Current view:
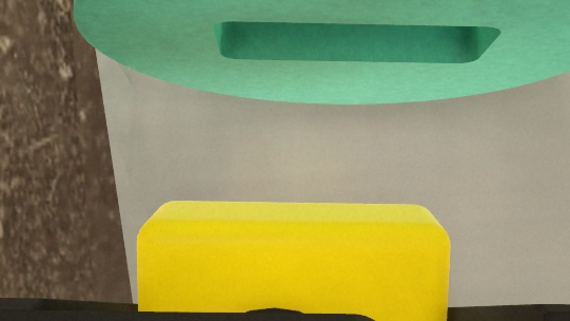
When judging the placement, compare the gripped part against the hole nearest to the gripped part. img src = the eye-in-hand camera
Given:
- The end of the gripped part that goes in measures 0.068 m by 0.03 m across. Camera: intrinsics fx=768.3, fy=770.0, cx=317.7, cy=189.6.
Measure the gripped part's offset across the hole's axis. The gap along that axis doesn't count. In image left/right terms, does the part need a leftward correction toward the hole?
No

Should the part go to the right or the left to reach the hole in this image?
The right

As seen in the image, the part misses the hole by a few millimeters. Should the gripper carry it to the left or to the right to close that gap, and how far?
To the right, 14.0 mm

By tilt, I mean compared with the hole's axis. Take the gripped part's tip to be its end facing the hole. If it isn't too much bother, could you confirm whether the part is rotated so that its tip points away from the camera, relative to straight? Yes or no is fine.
No

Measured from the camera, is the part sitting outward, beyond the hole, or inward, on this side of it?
Inward
